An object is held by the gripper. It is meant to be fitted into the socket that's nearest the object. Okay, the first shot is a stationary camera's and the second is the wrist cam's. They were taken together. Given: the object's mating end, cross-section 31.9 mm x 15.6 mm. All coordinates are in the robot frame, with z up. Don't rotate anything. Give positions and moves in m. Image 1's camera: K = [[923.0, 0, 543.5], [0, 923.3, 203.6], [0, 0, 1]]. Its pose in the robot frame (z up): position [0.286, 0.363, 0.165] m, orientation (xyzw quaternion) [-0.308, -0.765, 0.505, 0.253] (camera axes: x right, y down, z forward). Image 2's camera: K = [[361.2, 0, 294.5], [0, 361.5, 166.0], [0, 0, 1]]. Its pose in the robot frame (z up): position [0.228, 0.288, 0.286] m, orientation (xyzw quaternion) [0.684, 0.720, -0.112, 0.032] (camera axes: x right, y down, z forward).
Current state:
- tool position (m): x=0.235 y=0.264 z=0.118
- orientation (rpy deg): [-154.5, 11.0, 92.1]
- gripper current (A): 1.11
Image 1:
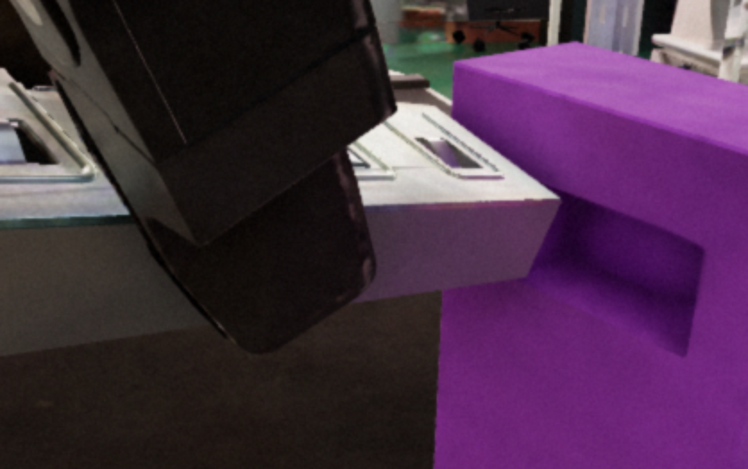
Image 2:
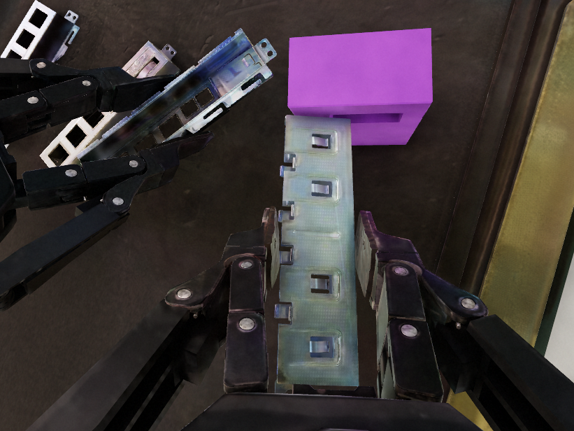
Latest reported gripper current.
1.11 A
